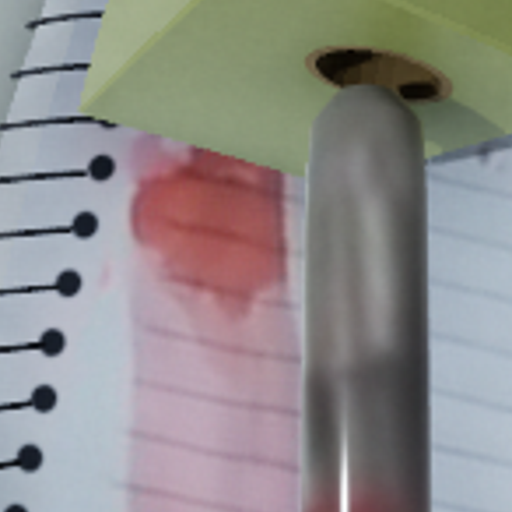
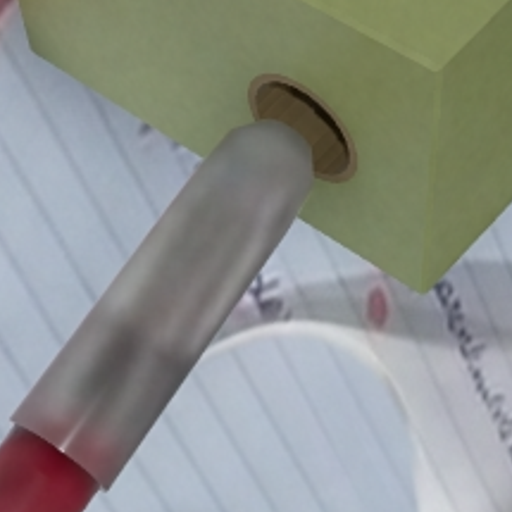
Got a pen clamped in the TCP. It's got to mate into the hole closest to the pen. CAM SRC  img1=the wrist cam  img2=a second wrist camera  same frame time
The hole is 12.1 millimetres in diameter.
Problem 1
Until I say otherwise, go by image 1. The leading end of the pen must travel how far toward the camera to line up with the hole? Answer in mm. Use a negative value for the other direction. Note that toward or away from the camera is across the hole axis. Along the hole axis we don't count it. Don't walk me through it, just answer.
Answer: -0.2
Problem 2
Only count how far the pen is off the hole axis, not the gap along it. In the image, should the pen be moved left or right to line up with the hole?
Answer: Right
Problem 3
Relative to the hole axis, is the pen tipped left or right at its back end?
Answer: Right
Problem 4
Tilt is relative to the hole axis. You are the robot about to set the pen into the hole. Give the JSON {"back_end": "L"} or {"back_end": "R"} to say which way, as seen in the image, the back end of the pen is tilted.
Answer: {"back_end": "R"}
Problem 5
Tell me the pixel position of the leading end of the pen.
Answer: (367, 89)
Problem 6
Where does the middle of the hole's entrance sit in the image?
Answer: (378, 76)
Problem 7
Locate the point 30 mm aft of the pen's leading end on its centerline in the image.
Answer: (366, 407)
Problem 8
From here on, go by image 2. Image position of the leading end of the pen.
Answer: (289, 133)
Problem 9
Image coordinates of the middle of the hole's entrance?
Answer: (301, 129)
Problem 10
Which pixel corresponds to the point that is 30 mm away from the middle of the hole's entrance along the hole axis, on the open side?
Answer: (102, 325)
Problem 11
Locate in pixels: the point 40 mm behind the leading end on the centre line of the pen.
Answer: (61, 450)
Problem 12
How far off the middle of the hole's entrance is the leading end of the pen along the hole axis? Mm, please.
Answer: 1.6 mm
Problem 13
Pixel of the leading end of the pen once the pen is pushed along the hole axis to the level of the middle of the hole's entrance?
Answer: (300, 123)
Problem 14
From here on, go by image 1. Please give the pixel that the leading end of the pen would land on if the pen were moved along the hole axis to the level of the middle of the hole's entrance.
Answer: (370, 73)
